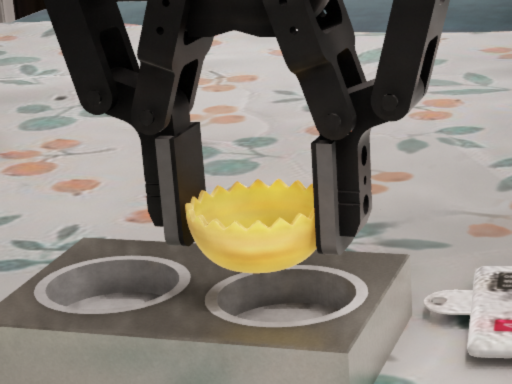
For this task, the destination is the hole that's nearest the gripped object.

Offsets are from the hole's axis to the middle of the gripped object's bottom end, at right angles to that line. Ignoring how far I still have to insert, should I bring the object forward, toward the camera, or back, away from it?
I should bring it back.
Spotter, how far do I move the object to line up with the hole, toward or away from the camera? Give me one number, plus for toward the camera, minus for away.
-7 mm
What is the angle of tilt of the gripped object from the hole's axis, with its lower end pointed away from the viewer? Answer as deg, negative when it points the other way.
-1
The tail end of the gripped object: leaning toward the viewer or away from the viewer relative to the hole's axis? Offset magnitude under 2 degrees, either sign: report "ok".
ok
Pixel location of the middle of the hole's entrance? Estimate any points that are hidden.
x=286, y=294
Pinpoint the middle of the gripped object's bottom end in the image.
x=262, y=261
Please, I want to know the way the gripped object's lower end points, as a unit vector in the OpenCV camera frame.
[0.07, 0.95, 0.29]
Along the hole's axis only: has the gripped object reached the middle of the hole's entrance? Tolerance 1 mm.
No
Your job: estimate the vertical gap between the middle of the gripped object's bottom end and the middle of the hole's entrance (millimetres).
15 mm
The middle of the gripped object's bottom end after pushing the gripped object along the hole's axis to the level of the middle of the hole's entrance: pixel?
x=265, y=303
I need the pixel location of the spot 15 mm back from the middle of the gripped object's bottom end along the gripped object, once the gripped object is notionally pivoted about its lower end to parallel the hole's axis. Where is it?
x=259, y=218
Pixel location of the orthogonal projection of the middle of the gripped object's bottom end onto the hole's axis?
x=283, y=252
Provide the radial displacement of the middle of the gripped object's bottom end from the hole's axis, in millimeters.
10 mm
